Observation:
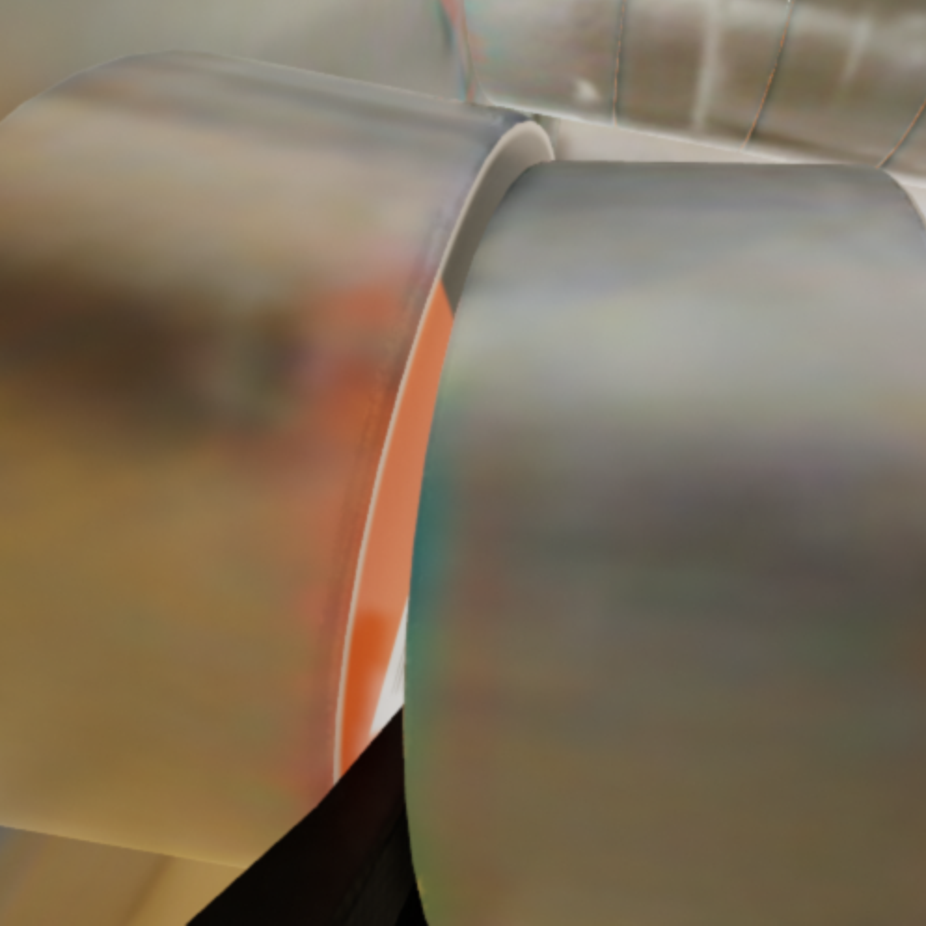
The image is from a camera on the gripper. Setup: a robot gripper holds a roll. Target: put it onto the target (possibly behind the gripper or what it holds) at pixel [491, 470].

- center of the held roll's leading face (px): (548, 517)
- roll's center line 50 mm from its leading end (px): (817, 535)
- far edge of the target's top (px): (526, 483)
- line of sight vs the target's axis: 81°
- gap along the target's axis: 13 mm
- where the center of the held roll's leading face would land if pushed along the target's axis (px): (483, 505)
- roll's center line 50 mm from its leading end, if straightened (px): (805, 565)
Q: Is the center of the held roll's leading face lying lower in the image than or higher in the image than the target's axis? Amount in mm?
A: lower, 7 mm
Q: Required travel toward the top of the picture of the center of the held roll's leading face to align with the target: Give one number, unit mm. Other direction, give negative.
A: 7
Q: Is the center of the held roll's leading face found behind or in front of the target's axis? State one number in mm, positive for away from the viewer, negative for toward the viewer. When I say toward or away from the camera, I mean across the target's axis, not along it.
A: 0
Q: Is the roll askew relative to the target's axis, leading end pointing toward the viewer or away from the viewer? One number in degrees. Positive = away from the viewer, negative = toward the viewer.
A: 8
